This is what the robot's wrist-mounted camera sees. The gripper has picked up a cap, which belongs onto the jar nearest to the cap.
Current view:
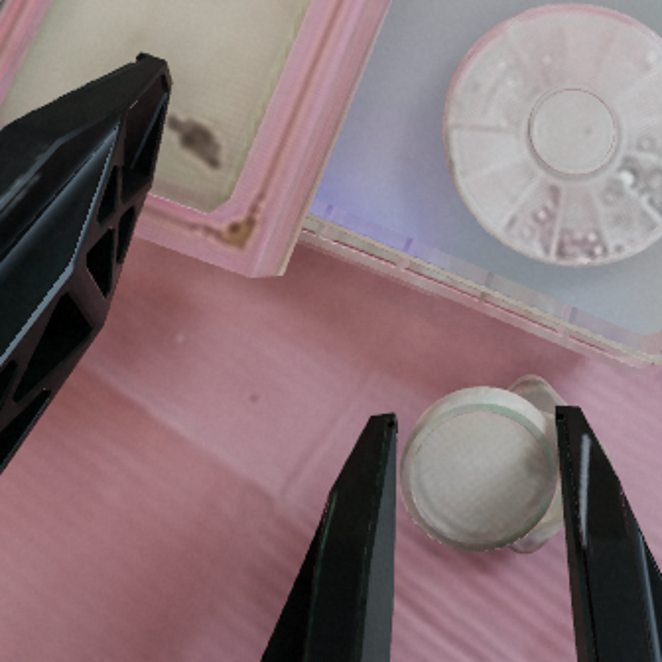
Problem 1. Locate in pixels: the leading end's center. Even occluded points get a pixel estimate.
[480, 460]

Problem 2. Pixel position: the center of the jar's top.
[529, 471]

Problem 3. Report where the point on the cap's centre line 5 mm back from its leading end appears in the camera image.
[479, 473]

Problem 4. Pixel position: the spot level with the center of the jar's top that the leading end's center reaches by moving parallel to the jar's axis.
[481, 437]

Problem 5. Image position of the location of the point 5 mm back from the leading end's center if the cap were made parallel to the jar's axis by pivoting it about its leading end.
[479, 468]

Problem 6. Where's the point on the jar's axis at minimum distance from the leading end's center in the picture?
[535, 500]

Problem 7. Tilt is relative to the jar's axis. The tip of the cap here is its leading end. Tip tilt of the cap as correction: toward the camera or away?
As correction, the tip should be tilted 10.3° away from the camera.

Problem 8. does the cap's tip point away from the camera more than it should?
no

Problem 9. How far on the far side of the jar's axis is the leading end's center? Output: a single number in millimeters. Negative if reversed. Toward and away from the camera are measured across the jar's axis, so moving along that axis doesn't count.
-8.1

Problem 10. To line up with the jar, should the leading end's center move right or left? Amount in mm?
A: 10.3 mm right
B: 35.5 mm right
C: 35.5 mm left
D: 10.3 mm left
A
